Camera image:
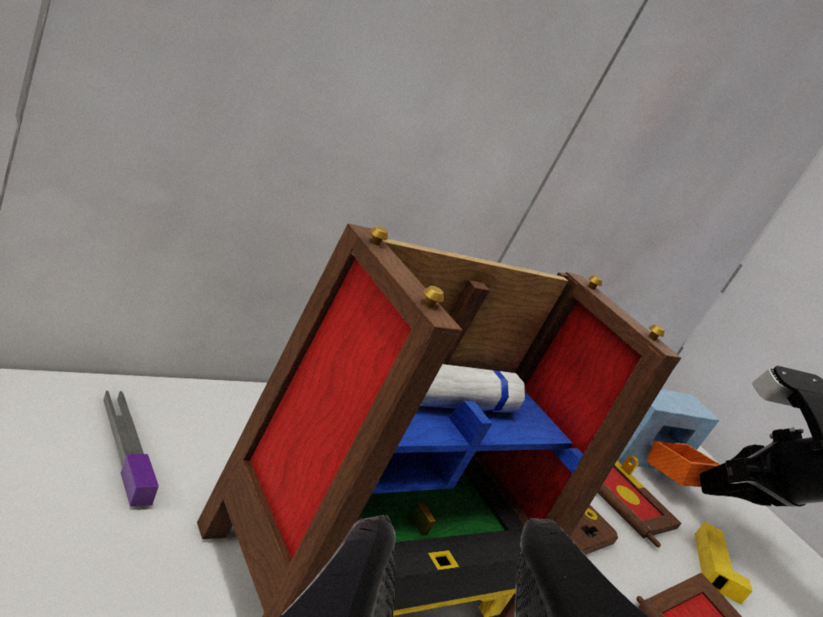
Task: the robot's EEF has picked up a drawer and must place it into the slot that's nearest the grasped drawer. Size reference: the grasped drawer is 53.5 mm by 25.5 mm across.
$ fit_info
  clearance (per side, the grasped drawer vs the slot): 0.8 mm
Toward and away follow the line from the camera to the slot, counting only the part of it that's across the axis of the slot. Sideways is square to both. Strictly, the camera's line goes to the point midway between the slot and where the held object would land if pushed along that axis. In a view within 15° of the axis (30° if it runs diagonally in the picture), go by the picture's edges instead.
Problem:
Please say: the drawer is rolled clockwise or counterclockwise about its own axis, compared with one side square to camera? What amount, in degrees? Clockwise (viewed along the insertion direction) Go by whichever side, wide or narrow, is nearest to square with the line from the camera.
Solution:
17 degrees counterclockwise
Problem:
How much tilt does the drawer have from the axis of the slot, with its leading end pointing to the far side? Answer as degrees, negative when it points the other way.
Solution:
6
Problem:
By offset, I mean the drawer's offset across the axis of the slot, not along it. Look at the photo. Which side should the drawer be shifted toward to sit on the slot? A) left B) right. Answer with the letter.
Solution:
B
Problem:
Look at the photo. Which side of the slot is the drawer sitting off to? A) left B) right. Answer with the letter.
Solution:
A
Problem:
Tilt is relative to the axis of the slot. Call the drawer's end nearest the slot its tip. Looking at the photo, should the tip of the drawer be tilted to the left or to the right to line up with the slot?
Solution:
To the right.
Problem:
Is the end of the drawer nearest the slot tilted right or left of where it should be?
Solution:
left
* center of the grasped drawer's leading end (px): [666, 452]
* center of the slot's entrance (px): [672, 437]
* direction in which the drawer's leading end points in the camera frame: [-0.45, -0.31, 0.84]
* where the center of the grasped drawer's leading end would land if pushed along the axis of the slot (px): [663, 449]
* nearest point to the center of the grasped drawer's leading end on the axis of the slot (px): [675, 440]
